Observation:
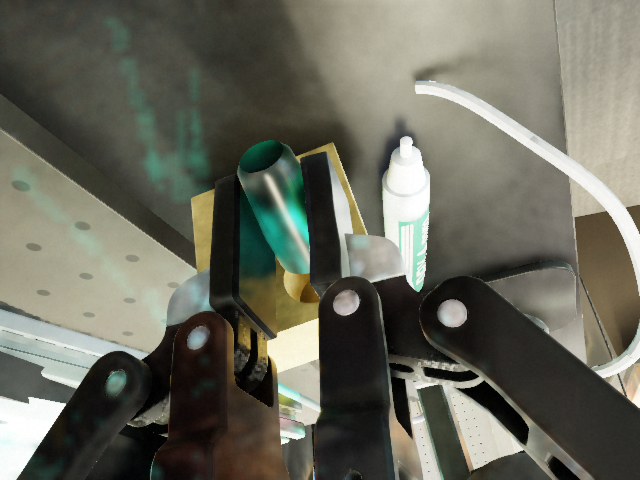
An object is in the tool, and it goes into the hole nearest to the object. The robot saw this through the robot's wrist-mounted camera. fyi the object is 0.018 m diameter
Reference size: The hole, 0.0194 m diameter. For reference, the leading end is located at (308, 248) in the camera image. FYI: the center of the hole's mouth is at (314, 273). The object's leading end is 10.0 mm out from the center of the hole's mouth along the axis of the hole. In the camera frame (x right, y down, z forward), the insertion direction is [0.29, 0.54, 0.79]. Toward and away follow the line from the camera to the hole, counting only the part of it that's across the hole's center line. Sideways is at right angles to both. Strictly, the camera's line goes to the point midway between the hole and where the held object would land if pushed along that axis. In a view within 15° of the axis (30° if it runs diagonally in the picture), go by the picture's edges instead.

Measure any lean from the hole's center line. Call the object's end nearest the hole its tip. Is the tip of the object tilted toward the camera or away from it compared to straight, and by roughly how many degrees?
Toward the camera, 7°
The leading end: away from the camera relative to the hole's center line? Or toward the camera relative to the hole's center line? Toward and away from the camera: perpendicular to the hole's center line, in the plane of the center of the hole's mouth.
away
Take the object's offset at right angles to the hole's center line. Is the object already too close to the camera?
No
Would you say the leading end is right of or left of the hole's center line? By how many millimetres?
2.1 mm right
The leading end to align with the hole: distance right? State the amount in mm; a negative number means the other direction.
-2.1
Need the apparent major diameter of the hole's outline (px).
66
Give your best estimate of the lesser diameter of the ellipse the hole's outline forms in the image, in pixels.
54
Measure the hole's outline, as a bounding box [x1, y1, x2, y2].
[283, 245, 346, 303]
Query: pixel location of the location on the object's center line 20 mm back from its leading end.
(280, 199)
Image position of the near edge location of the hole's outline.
(329, 298)
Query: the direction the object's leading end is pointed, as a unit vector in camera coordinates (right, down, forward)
[0.33, 0.63, 0.70]
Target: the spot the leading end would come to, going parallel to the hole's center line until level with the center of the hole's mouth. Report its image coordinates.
(318, 266)
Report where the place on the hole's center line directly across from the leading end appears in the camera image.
(304, 256)
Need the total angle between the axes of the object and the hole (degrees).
7
